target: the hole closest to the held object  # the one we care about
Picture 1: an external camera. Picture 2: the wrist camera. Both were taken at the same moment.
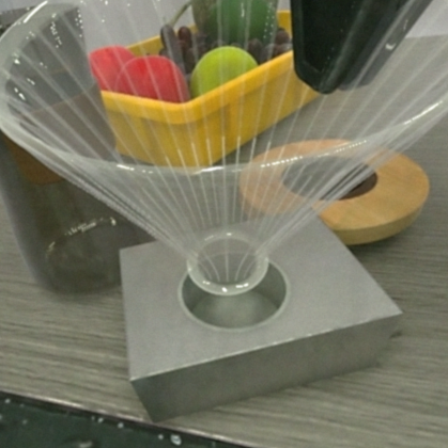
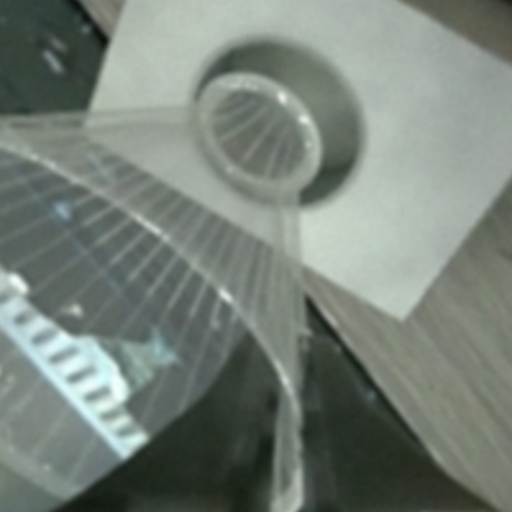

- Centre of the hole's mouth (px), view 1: (232, 286)
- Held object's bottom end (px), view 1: (227, 262)
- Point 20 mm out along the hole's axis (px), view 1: (231, 251)
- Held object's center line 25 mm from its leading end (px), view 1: (225, 218)
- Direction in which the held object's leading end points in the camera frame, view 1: [0.10, 0.51, 0.86]
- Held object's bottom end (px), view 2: (259, 134)
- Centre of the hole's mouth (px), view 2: (274, 129)
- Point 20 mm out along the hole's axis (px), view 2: (246, 160)
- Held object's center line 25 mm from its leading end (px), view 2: (210, 191)
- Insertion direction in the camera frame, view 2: [0.29, -0.50, 0.82]
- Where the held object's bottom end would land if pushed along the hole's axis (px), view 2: (275, 116)
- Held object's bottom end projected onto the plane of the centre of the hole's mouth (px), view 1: (228, 282)
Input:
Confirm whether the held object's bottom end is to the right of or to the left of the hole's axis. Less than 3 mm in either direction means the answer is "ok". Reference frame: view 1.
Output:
ok
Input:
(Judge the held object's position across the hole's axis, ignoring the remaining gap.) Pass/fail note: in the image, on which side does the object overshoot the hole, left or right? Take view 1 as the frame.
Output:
Left
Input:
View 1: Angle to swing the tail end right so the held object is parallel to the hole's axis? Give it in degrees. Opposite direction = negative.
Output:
-1
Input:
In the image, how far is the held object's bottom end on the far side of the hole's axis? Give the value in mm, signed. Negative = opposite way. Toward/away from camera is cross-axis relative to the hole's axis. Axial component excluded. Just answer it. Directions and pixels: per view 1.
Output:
2.9
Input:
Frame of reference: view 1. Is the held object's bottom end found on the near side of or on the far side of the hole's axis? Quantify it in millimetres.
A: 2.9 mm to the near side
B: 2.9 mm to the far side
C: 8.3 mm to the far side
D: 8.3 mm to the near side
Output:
B
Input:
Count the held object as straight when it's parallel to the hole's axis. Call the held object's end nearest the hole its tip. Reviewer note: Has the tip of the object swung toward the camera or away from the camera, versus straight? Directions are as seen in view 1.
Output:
The tip has swung 11° away from the camera.
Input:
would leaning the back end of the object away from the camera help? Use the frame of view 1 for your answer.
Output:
yes
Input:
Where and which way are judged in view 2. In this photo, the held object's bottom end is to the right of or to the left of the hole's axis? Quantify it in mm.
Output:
0.4 mm right
